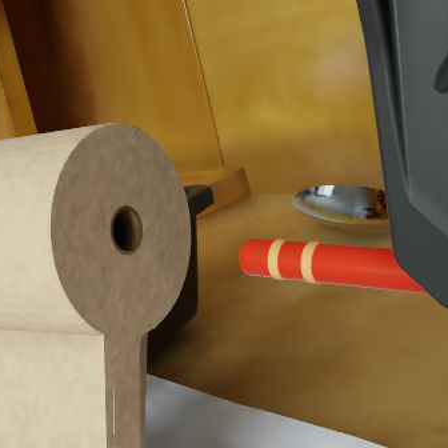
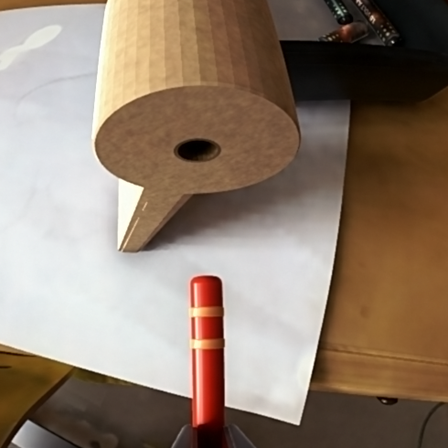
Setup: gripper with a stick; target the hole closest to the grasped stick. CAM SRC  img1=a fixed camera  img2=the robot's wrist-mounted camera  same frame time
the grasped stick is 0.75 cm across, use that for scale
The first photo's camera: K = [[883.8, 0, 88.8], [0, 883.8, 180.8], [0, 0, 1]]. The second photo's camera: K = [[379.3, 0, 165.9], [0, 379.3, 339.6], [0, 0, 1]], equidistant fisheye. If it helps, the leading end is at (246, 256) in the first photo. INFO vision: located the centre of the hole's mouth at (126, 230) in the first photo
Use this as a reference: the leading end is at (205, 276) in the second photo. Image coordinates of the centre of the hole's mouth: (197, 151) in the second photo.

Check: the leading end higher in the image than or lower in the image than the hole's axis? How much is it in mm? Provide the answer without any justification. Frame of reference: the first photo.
Lower, 6.0 mm
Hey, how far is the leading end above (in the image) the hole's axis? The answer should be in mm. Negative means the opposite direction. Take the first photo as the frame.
-6.0
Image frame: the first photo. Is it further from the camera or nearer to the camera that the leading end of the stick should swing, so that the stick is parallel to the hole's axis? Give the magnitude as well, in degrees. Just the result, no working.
Further, 2 deg
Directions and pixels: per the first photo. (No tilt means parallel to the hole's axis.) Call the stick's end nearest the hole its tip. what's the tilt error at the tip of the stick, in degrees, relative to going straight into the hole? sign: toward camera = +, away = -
+2°
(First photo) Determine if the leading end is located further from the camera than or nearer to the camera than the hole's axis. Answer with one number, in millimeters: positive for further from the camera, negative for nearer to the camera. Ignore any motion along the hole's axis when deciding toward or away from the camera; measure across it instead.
+2.7
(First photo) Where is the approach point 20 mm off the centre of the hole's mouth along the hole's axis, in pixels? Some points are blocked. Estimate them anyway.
(203, 227)
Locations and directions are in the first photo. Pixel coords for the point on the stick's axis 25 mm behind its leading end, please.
(369, 267)
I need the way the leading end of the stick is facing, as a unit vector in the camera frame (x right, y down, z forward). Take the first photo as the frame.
[-0.75, -0.02, 0.66]
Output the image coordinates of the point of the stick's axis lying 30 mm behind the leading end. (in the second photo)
(209, 412)
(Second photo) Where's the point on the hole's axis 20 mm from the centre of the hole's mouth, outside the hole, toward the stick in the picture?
(201, 232)
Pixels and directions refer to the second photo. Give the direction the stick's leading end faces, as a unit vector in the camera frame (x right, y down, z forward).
[-0.03, -1.00, -0.04]
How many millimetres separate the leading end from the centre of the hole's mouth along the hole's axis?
28.0 mm
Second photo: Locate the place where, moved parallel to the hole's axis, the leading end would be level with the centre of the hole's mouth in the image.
(200, 164)
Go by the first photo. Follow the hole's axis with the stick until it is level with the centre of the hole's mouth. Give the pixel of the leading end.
(135, 258)
